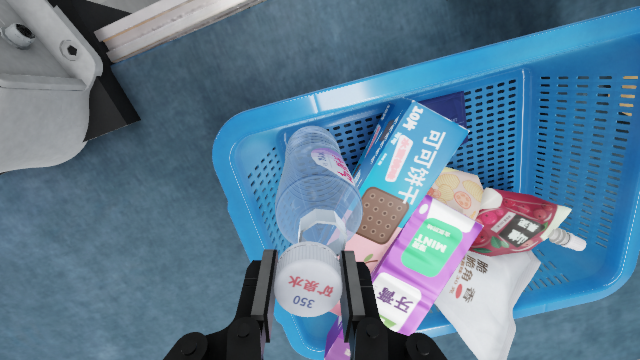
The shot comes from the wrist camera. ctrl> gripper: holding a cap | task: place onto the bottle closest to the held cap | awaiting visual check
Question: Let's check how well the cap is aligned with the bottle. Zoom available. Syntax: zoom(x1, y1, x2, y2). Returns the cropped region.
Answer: zoom(240, 210, 360, 330)
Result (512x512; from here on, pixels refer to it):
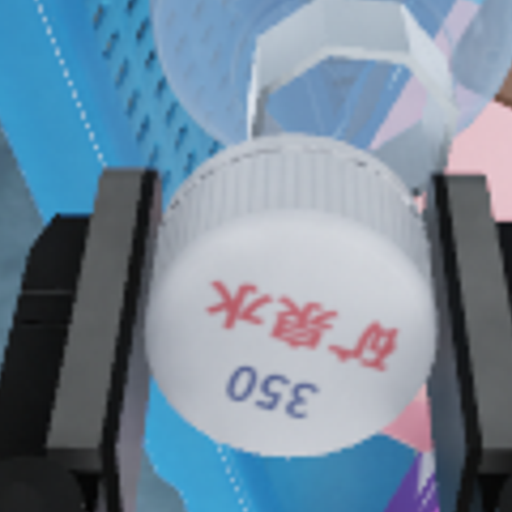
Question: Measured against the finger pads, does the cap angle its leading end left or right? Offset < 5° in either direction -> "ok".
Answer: ok
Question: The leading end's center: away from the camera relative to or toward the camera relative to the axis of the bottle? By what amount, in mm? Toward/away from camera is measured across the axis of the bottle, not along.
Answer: Away, 10 mm
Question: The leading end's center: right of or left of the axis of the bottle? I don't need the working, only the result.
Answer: Left
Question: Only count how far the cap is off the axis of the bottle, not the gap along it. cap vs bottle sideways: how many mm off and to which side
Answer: 8 mm, left
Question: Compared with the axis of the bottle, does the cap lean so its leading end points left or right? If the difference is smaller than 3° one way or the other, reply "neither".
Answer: neither
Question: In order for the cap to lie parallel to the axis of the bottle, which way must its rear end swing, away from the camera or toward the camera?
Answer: Away
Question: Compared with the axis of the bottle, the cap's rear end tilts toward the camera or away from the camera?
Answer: Toward
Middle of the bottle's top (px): (352, 137)
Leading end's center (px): (292, 251)
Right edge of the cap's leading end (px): (427, 242)
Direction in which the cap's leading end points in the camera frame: [-0.03, -0.31, 0.95]
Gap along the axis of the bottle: 9 mm
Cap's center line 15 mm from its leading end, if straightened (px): (295, 341)
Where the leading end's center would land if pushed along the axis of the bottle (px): (291, 206)
